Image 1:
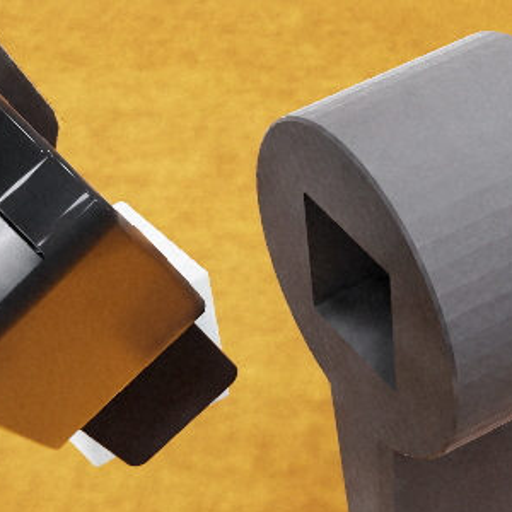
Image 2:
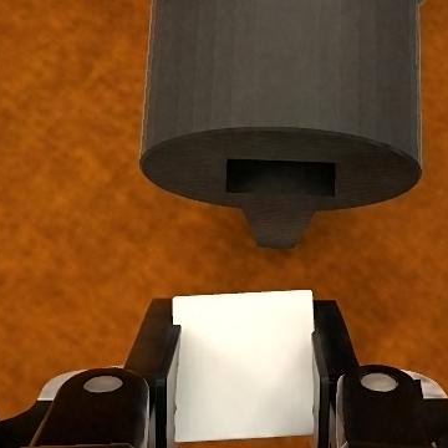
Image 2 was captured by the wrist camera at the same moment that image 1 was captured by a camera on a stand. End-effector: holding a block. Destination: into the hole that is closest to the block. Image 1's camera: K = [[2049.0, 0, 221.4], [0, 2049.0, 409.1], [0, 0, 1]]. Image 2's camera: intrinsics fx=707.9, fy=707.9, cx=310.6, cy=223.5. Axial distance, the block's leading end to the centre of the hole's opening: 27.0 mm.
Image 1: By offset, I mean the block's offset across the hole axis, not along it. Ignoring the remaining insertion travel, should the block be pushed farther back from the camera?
Yes.
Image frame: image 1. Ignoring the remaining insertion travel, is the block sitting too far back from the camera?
No.
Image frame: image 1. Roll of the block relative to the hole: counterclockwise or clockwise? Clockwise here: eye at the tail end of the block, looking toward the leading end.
counterclockwise
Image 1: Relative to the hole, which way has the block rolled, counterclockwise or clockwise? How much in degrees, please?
counterclockwise, 3°
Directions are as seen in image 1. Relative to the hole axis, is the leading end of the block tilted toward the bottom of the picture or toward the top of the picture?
up
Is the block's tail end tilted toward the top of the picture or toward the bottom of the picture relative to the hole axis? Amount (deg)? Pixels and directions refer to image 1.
down, 3°
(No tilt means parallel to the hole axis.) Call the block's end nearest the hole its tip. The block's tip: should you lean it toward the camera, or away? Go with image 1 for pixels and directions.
toward
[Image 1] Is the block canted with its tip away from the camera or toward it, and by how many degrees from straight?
Tip away from the camera, 3°
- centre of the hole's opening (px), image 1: [349, 292]
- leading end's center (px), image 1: [176, 297]
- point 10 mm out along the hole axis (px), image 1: [295, 317]
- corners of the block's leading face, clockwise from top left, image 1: [122, 198], [208, 271], [231, 395], [147, 320]
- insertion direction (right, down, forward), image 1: [0.86, -0.41, 0.29]
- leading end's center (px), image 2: [247, 300]
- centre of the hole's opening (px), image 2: [281, 178]
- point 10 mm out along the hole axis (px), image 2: [280, 224]
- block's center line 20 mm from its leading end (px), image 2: [251, 409]
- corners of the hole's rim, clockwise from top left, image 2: [218, 158], [346, 163], [334, 196], [225, 192]
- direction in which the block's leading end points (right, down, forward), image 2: [-0.05, -0.98, 0.22]
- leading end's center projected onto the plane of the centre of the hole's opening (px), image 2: [253, 164]
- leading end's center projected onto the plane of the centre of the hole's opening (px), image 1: [326, 228]
